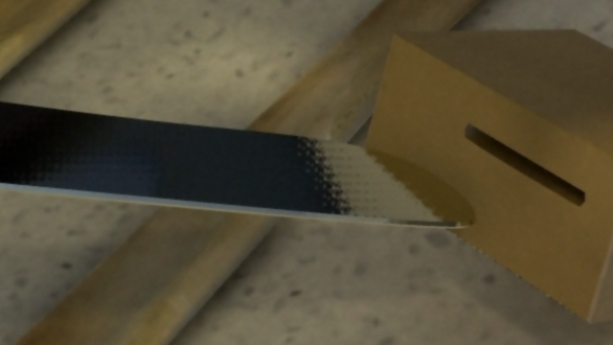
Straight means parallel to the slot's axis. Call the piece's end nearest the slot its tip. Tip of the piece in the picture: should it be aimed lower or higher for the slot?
higher
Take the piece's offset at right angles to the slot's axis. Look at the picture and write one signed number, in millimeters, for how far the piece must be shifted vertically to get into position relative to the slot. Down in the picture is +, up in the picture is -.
-3.2 mm
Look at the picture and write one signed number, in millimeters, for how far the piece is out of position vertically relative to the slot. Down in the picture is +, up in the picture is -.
+3.2 mm
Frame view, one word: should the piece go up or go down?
up
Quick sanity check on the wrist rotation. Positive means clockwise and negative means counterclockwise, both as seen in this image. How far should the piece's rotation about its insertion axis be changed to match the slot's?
-4°
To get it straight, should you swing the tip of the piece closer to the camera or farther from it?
closer
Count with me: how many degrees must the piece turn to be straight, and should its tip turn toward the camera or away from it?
4 degrees, toward the camera.
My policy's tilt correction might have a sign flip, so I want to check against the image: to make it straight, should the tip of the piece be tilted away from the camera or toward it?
The tip should be tilted toward the camera.
